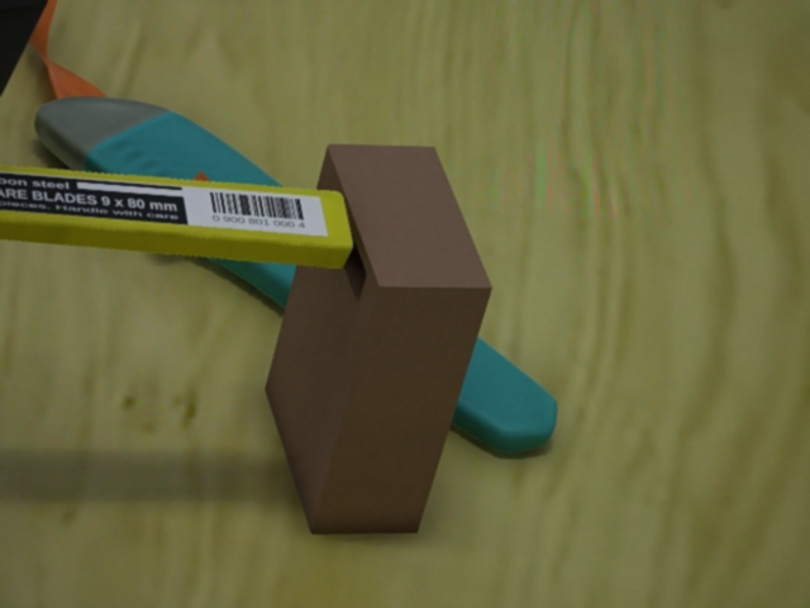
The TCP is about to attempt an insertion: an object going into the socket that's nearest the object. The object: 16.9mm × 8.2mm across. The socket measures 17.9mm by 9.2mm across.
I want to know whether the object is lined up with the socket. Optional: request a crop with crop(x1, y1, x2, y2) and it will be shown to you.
crop(60, 60, 450, 450)
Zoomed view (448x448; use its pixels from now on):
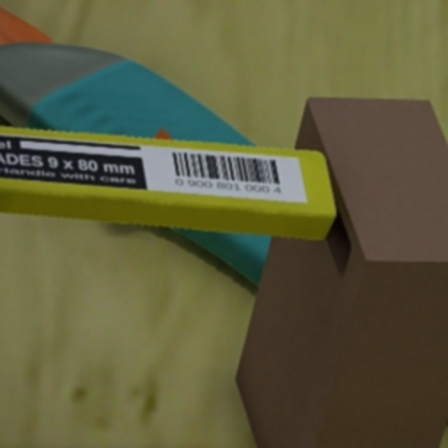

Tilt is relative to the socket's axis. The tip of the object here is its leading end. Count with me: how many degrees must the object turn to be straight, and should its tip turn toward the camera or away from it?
1.7 degrees, toward the camera.

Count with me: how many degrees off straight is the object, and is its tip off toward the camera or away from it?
1.7 degrees, away from the camera.

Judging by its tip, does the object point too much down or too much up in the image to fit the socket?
down

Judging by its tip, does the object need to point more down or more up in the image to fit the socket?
up

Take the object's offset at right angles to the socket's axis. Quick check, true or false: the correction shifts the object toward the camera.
False

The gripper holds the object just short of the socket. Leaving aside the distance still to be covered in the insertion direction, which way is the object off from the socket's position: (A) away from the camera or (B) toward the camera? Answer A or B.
B

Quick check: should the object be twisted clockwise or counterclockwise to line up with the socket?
counterclockwise

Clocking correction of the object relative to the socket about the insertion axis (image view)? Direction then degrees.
CCW 11.5 deg

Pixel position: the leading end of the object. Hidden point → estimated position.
x=326, y=196

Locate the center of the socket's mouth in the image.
x=336, y=234

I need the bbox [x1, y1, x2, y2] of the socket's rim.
[320, 187, 352, 283]

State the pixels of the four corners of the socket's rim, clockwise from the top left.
x=330, y=187, x=352, y=246, x=342, y=283, x=320, y=223

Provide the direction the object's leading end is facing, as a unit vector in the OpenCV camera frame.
[0.93, 0.07, 0.36]

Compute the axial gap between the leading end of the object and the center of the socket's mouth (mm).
3.1

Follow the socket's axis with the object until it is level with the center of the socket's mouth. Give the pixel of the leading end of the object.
x=341, y=196

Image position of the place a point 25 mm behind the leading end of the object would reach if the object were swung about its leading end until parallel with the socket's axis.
x=201, y=194
